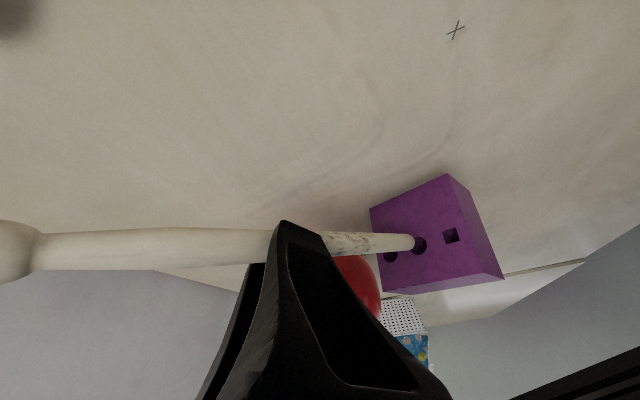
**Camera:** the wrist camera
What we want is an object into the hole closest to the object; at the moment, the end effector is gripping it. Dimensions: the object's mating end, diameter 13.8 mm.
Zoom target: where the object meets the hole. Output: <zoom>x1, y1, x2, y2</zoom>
<zoom>360, 200, 460, 300</zoom>
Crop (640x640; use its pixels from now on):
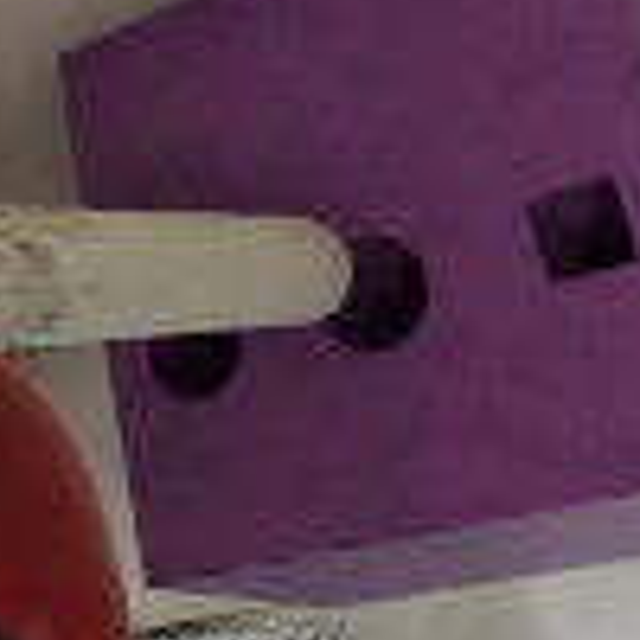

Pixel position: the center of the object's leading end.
[306, 269]

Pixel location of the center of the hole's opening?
[370, 292]

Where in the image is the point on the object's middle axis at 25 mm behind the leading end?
[219, 271]

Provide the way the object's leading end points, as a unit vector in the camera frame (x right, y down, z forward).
[0.67, 0.11, 0.73]

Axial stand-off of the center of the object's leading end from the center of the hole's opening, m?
0.0108 m

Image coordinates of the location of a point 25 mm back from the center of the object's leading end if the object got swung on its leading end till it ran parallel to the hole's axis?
[199, 231]

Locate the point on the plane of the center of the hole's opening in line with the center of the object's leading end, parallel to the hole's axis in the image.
[347, 284]

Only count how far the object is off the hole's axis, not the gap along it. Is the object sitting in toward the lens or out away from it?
out

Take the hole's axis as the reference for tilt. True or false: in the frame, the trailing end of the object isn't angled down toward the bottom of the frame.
False

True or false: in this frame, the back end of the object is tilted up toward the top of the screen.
False

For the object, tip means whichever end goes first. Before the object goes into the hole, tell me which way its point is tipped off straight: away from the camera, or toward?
Away

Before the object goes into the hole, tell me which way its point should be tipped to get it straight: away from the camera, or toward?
Toward
